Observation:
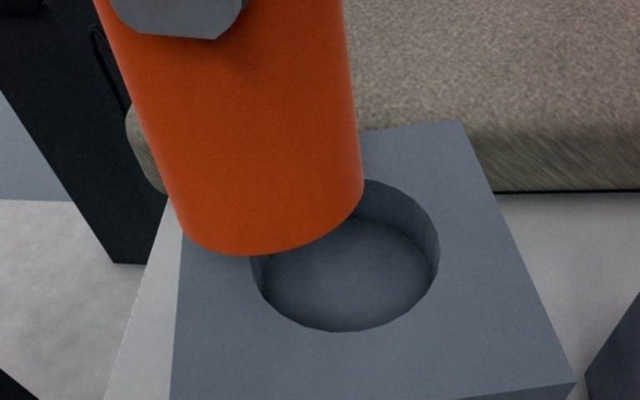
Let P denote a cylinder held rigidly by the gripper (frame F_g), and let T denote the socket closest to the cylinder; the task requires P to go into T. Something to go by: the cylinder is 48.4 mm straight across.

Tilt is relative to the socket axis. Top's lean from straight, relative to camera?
13° away from the camera.

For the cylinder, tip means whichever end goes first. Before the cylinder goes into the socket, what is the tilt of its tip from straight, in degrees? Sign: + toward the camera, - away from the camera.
+13°

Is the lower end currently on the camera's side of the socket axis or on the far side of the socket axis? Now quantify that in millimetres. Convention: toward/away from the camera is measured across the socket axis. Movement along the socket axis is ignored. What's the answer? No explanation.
Far side, 7 mm

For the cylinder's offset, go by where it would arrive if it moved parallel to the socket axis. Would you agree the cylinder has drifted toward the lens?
No

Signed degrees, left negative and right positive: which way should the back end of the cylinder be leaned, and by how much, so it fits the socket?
+2°
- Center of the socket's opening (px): [343, 245]
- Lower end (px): [271, 194]
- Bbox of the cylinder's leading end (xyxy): [179, 145, 364, 257]
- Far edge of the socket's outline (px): [329, 178]
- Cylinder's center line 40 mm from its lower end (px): [233, 44]
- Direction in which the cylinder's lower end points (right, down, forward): [0.15, 0.80, 0.58]

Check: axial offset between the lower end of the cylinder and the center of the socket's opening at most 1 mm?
No
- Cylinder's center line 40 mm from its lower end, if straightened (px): [240, 62]
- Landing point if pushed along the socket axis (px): [281, 236]
